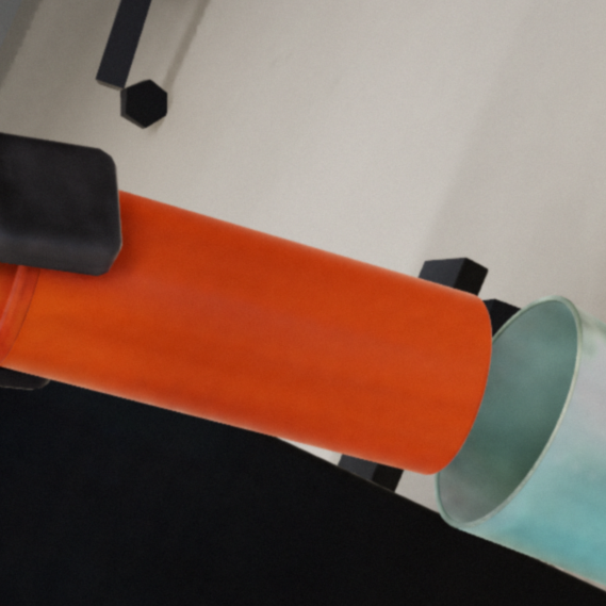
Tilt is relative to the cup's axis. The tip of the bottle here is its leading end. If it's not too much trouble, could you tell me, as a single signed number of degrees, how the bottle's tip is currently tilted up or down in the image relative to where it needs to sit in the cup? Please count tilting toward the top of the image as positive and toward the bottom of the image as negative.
+10°

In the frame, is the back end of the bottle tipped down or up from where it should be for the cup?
down

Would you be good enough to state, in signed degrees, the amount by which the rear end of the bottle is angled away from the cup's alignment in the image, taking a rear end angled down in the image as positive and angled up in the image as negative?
+10°
